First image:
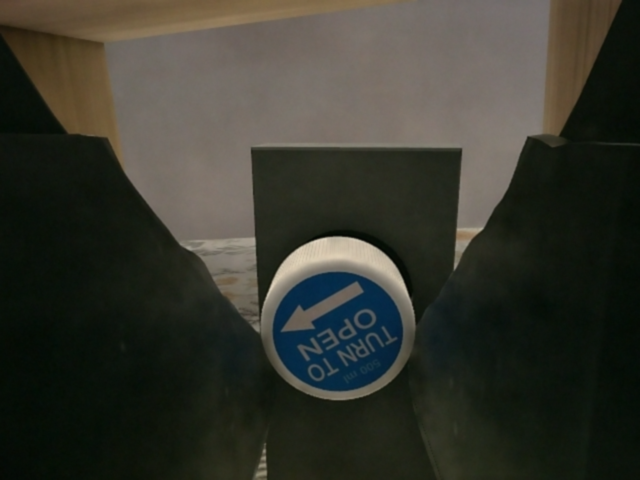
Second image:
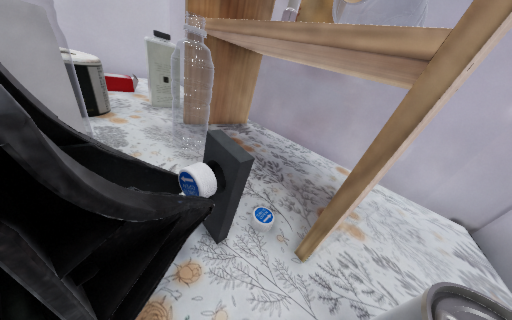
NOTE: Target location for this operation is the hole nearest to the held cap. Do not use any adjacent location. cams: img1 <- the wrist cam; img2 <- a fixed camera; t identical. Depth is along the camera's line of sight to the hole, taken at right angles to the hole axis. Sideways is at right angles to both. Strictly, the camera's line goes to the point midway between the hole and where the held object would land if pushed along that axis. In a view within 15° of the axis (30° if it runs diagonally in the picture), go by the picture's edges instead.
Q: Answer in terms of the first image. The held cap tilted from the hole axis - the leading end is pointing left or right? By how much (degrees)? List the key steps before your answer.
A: Leading end at (337,302)
10 mm back along its center line: (337,321)
If it were straight, that would be at (329,321)
The difference has a component of 7.6 px right
At about 5.03 px/mm, that's 7.6 / 5.03 = 1.5 mm
Its tail end leans asin(1.5 / 10) = 9° that way, so its leading end points left
Answer: 9° left
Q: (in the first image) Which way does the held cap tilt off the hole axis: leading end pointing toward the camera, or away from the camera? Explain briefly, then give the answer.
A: Leading end at (337,302)
10 mm back along its center line: (337,321)
If it were straight, that would be at (329,321)
The difference has a component of 3.5 px toward the camera
At about 4.49 px/mm, that's 3.5 / 4.49 = 0.8 mm
Its tail end leans asin(0.8 / 10) = 5° that way, so its leading end points away from the camera
Answer: away
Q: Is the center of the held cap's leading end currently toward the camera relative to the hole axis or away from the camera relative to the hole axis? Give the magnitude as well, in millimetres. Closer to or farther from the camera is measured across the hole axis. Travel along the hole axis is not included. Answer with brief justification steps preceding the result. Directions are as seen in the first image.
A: The first image: leading end at (337,302), hole at (346,293)
The second image: leading end at (205,178), hole at (215,177)
Let g be the gap along the axis, d the offset away from the first image's camera, and s the offset to the right in the first image
s ≈ -0.9 mm
In the first image it looks 2.6 mm out along the axis: 0.4 g + 0.92 d + 0.01 s = 2.6
In the second image it looks 8.4 mm out along the axis: 0.88 g + 0.45 d - 0.15 s = 8.4
Solving: g = 10.2 mm, d = -1.6 mm
Answer: 1.6 mm toward
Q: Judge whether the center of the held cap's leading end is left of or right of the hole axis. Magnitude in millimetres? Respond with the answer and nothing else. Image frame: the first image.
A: 0.9 mm left
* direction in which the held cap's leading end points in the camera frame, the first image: [0.04, -0.25, 0.97]
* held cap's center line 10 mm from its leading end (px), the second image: (194,183)
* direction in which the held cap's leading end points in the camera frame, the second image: [0.56, -0.30, 0.77]
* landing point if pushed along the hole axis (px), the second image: (215,175)
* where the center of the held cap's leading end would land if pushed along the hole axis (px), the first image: (345,286)
